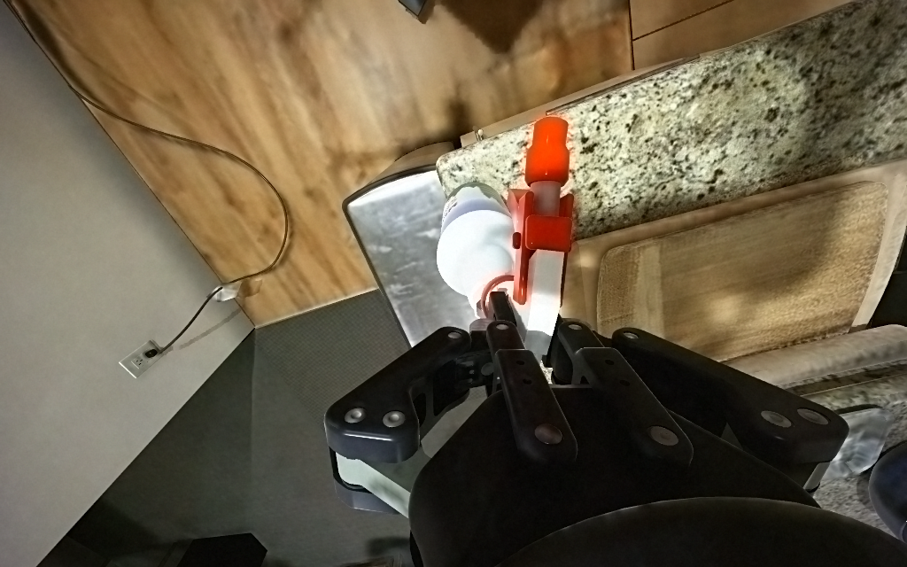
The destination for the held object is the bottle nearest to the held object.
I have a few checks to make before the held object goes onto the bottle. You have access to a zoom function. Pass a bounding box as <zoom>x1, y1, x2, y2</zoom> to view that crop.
<zoom>410, 200, 690, 480</zoom>
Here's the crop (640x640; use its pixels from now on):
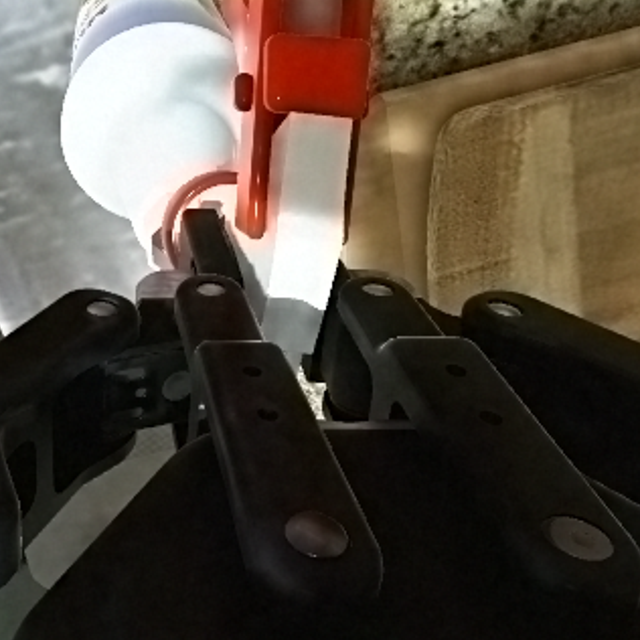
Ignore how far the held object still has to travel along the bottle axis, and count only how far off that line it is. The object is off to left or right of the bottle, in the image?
Right
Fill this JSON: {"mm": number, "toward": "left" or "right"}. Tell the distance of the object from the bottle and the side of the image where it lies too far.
{"mm": 9.6, "toward": "right"}
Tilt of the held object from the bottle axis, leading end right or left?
Left
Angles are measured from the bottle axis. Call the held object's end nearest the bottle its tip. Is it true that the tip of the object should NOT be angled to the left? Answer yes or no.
yes
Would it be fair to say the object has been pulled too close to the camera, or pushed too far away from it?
pulled
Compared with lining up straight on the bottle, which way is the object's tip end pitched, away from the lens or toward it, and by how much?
Away from the lens, 23°
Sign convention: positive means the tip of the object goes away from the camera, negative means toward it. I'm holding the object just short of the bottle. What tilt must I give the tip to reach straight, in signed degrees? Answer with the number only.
-23
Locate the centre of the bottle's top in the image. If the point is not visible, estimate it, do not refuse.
(190, 246)
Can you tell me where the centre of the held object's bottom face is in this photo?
(221, 230)
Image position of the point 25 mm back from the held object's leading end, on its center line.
(237, 242)
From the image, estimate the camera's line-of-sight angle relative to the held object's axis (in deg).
11
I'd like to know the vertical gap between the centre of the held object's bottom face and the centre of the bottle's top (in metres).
0.0126
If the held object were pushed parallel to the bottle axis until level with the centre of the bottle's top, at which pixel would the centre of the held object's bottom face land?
(214, 208)
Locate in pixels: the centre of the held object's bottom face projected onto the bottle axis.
(195, 269)
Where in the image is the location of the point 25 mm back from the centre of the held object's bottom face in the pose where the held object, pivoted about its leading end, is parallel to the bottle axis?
(236, 282)
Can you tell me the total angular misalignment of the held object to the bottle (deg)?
24
